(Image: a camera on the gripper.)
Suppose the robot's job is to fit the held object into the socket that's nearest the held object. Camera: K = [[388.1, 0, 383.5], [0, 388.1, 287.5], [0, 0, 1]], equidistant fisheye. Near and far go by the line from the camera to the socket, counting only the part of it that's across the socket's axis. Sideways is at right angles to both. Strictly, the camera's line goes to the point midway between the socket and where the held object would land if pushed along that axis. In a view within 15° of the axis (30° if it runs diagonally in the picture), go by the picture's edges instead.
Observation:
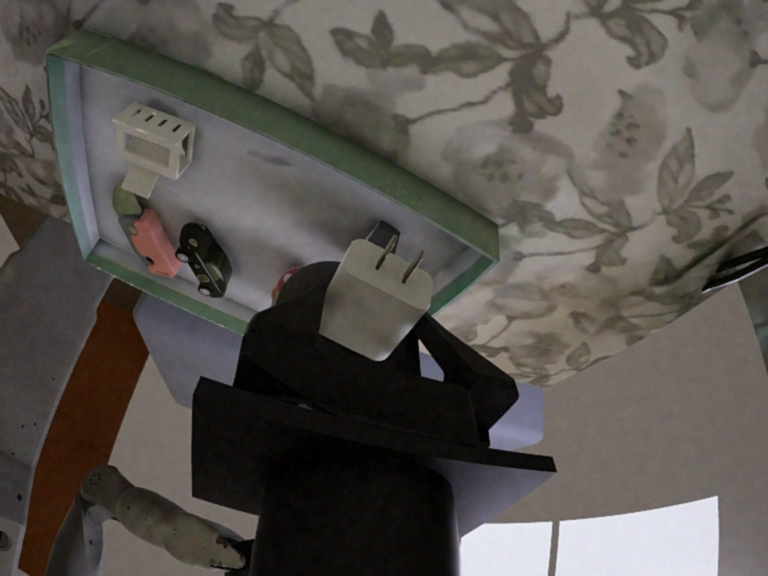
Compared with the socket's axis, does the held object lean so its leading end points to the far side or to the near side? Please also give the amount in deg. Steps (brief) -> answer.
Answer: Leading end at (353, 328)
50 mm back along its center line: (399, 259)
If it were straight, that would be at (407, 283)
The difference has a component of 12.1 px to the far side
At about 1.75 px/mm, that's 12.1 / 1.75 = 6.9 mm
Its back end leans asin(6.9 / 50) = 8° that way, so its leading end points to the near side
Final answer: 8° to the near side
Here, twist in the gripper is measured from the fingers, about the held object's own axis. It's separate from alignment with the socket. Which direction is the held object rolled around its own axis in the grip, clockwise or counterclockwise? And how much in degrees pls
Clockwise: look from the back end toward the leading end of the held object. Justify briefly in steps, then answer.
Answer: Across its leading end, its midline runs from (316, 310) to (389, 346)
Square in the fingers, that would run from (314, 315) to (390, 341)
So it's rolled about 9° clockwise
Final answer: 9° clockwise
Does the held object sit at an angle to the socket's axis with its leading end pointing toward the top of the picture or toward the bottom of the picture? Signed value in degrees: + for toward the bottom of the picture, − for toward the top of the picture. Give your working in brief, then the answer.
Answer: Leading end at (353, 328)
50 mm back along its center line: (399, 259)
If it were straight, that would be at (407, 283)
The difference has a component of 23.6 px toward the top of the picture
At about 2.47 px/mm, that's 23.6 / 2.47 = 9.6 mm
Its back end leans asin(9.6 / 50) = 11° that way, so its leading end points toward the bottom of the picture
Final answer: +11
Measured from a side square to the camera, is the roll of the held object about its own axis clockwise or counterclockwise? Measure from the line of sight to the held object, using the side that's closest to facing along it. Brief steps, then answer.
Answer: Across its leading end, its midline runs from (316, 310) to (389, 346)
Square to the camera, that would run from (319, 305) to (387, 351)
So it's rolled about 10° counterclockwise
Final answer: counterclockwise
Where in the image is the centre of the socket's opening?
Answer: (346, 325)
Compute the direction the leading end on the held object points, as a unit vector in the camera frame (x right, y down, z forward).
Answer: [-0.43, 0.64, 0.64]
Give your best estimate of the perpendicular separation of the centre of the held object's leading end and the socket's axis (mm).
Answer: 4.3
